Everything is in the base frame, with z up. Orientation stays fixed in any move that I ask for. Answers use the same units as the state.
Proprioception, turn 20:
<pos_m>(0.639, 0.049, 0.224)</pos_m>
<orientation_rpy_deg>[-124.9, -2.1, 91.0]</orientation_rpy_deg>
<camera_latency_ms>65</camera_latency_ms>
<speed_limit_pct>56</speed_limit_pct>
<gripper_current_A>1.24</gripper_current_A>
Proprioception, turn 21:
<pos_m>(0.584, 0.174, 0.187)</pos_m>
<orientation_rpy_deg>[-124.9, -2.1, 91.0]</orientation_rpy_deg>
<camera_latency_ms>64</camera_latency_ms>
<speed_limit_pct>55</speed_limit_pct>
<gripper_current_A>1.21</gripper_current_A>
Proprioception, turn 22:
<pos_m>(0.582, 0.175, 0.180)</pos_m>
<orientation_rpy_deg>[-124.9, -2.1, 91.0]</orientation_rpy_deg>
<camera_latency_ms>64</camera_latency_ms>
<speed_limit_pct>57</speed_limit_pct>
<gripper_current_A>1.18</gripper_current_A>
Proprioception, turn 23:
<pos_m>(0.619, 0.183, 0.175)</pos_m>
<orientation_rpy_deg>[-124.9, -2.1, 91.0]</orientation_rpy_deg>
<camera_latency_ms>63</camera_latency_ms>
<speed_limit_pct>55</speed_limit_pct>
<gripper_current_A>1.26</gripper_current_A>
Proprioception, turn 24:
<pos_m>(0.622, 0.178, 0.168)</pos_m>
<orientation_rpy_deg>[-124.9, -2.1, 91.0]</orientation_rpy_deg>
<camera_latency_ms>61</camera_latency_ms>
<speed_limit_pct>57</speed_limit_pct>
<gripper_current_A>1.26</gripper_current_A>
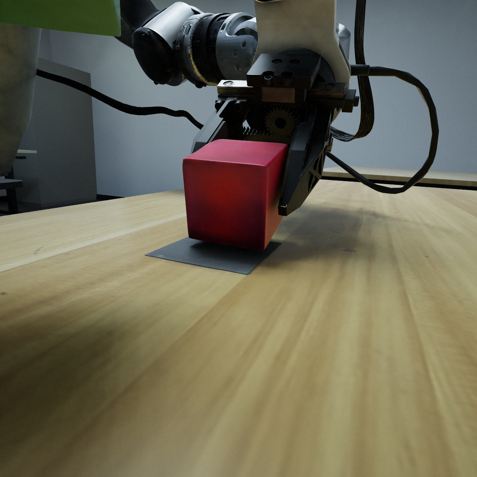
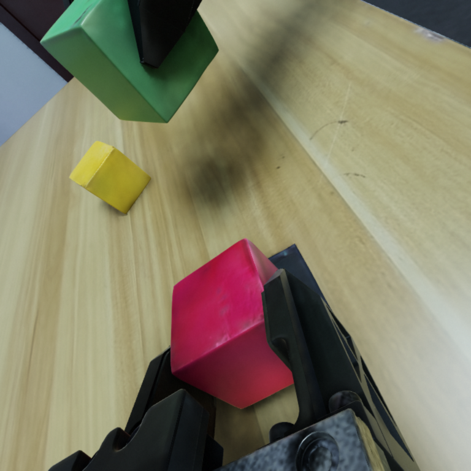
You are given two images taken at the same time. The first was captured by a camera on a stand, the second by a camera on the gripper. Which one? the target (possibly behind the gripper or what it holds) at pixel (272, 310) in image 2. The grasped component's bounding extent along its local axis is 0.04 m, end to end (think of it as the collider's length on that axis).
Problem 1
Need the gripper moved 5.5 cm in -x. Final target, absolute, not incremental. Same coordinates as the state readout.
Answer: (0.567, 0.178, 0.168)

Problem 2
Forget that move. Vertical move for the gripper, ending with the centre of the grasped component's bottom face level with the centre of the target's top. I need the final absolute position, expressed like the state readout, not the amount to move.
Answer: (0.622, 0.178, 0.160)

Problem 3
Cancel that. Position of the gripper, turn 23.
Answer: (0.619, 0.183, 0.175)
